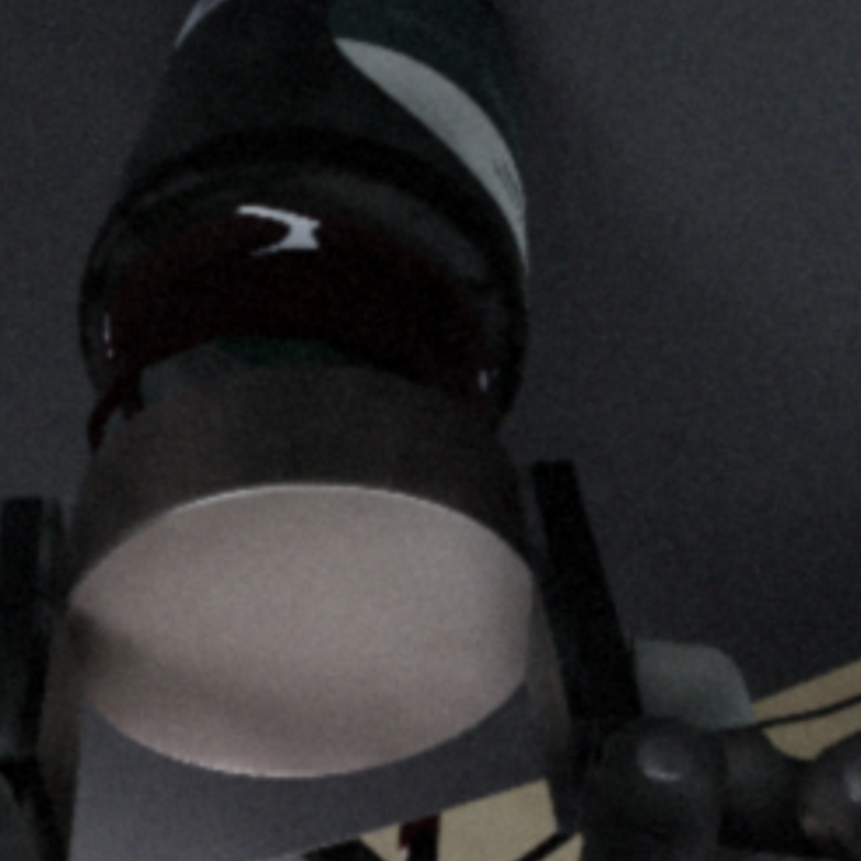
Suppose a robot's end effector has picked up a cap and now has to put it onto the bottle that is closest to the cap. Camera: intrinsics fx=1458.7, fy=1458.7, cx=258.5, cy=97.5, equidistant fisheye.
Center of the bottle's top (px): [275, 476]
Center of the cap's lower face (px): [297, 531]
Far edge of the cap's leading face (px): [270, 665]
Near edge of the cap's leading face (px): [329, 364]
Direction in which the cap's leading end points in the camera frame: [-0.02, -0.52, 0.85]
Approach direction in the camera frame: [0.13, -0.46, 0.88]
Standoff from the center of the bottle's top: 9 mm
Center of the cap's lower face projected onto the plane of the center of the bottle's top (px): [305, 483]
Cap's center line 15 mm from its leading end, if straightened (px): [282, 623]
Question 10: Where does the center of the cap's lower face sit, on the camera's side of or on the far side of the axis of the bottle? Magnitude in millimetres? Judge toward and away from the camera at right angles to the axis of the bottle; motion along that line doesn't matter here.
0 mm
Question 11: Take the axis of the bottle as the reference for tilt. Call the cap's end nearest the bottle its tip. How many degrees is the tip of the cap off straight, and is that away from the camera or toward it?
3°, toward the camera
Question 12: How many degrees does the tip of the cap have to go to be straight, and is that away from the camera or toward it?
3°, away from the camera
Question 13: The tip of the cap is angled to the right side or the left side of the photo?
It is angled to the left side.
